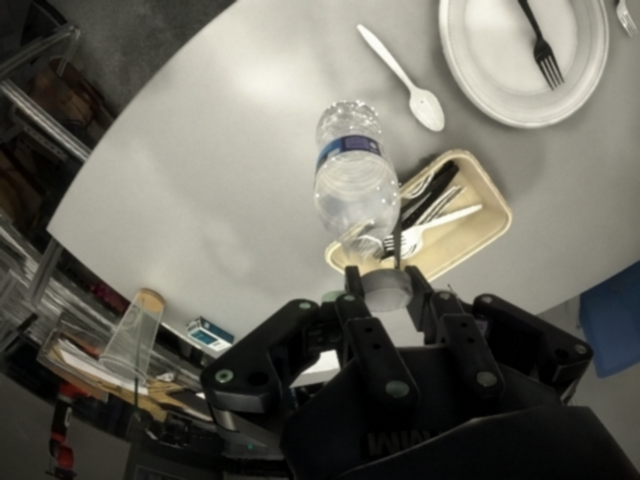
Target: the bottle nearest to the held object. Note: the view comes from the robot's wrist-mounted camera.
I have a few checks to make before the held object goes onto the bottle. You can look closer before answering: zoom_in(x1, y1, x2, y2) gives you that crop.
zoom_in(330, 190, 470, 330)
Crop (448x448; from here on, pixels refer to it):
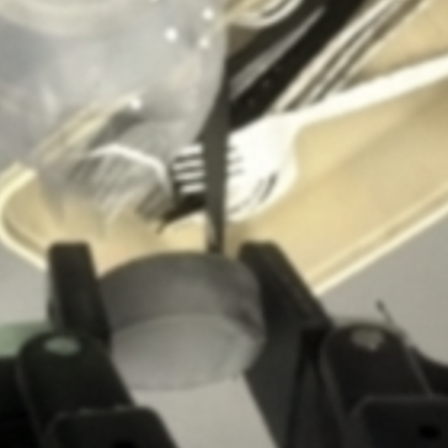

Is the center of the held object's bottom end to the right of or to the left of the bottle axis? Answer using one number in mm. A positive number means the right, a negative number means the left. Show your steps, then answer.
Leading end at [170, 293], bottle at [107, 195]
Gap along the axis ≈ 20.6 mm
Pushed straight on, it lands at [157, 207]
Its miss has a component of 48.0 px to the right
Scale that way ≈ 5.51 px/mm
Offset = 48.0 / 5.51 = 8.7 mm
Answer: 8.7

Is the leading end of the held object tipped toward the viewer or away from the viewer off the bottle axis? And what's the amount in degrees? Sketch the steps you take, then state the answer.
Leading end at [170, 293]
10 mm back along its center line: [176, 347]
If it were straight, that would be at [177, 340]
The difference has a component of 7.2 px away from the viewer
At about 3.66 px/mm, that's 7.2 / 3.66 = 2.0 mm
Its tail end leans asin(2.0 / 10) = 12° that way, so its leading end points toward the viewer
Answer: 12° toward

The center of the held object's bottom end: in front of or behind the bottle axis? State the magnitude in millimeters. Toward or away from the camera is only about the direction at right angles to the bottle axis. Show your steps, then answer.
Leading end at [170, 293], bottle at [107, 195]
Gap along the axis ≈ 20.6 mm
Pushed straight on, it lands at [157, 207]
Its miss has a component of 18.3 px away from the viewer
Scale that way ≈ 3.92 px/mm
Offset = 18.3 / 3.92 = 4.7 mm
Answer: 4.7 mm behind
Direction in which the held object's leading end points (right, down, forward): [0.01, -0.80, 0.60]
